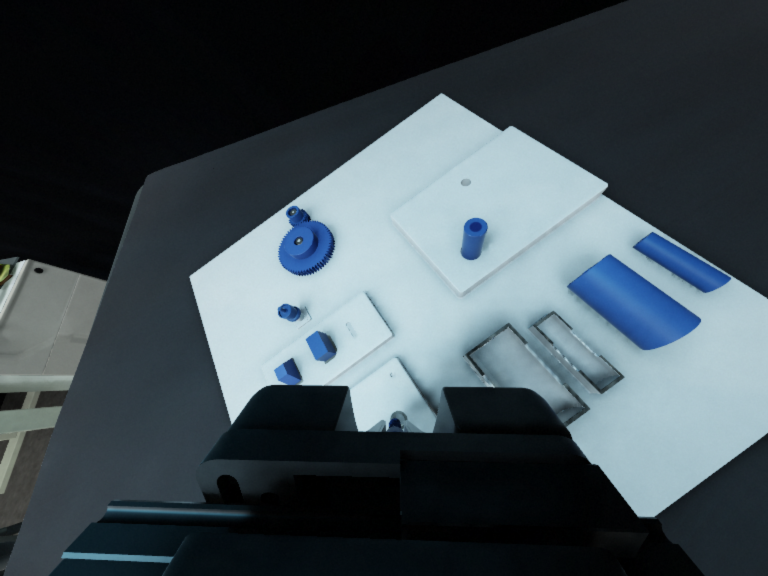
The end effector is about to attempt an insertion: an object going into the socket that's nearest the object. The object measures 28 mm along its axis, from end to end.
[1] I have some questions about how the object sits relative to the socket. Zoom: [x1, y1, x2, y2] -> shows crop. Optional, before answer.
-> [340, 360, 440, 460]
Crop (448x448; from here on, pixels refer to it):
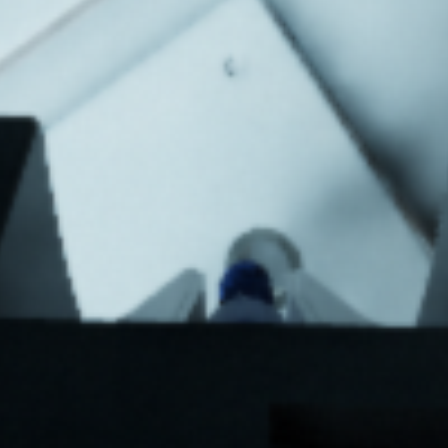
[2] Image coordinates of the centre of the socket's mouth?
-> [263, 269]
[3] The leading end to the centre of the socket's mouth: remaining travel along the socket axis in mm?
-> Hard to tell when looking along the axis: roughly 6 to 28 mm. A side view would help.
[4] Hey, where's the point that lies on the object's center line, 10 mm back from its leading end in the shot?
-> [245, 315]
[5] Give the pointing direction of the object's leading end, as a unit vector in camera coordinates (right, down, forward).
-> [0.05, 0.17, 0.98]
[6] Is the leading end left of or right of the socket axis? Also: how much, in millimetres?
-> 0 mm
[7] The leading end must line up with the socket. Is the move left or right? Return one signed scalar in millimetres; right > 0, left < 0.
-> 0
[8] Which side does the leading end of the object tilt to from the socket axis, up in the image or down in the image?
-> Up
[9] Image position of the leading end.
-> [245, 288]
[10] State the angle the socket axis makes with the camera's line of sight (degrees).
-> 14°
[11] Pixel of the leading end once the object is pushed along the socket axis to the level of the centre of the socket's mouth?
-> [263, 271]
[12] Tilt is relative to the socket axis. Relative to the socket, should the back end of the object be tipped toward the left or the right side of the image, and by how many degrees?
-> Toward the left side, 11 degrees
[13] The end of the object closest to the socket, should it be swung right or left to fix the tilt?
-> It should be swung right.
